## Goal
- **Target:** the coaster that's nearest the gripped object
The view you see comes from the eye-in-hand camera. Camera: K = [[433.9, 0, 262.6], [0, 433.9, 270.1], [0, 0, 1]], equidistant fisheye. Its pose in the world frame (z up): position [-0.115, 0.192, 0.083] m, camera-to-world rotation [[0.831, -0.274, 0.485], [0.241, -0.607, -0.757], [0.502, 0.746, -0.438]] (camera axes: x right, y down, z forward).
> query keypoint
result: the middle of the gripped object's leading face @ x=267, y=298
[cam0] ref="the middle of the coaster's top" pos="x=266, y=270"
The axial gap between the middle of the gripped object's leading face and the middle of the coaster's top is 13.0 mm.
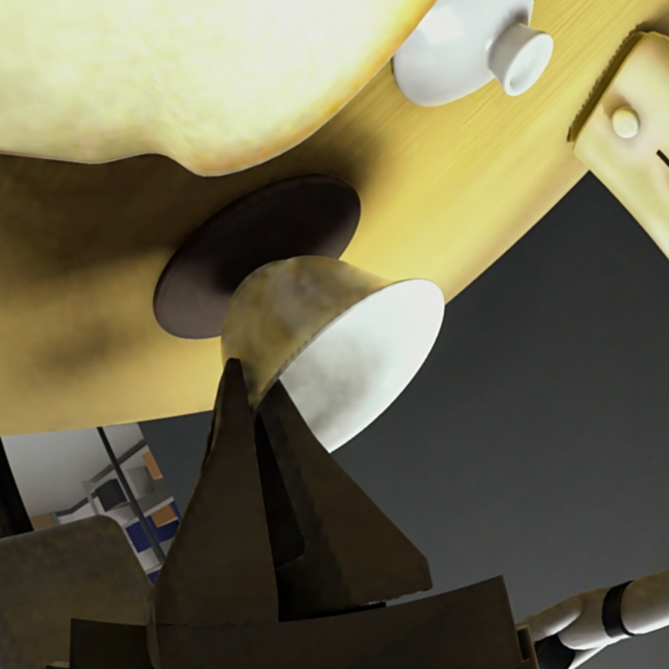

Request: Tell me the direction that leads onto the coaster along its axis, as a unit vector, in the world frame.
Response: [0.00, 0.00, -1.00]
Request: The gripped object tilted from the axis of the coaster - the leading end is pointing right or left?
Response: Left
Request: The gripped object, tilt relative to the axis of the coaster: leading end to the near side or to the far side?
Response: Far side
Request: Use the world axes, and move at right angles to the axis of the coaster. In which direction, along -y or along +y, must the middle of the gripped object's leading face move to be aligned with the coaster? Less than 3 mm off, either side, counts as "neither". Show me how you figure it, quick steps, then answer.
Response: Move right ≈ 5.9 mm, along [0.85, 0.53, 0.00]
Move to the far side ≈ 5.5 mm, along [0.53, -0.85, 0.00]
y: 5.9 × 0.53 + 5.5 × -0.85 = -1.5 mm
=> neither
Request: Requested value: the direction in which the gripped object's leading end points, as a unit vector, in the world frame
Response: [0.02, -0.29, -0.96]
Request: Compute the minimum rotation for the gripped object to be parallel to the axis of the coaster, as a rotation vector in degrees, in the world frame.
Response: [17, 1, 0]
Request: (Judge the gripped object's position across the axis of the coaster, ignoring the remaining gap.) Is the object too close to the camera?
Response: Yes.
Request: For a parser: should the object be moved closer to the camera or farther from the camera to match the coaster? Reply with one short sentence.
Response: It should be moved farther from the camera.
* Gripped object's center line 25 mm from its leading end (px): x=304, y=338
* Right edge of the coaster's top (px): x=362, y=206
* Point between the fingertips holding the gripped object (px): x=243, y=369
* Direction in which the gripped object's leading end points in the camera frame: [-0.53, -0.54, 0.65]
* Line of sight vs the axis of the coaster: 64°
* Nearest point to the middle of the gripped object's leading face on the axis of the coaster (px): x=282, y=294
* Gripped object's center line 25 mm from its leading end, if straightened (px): x=301, y=350
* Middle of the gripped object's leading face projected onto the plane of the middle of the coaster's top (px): x=251, y=273
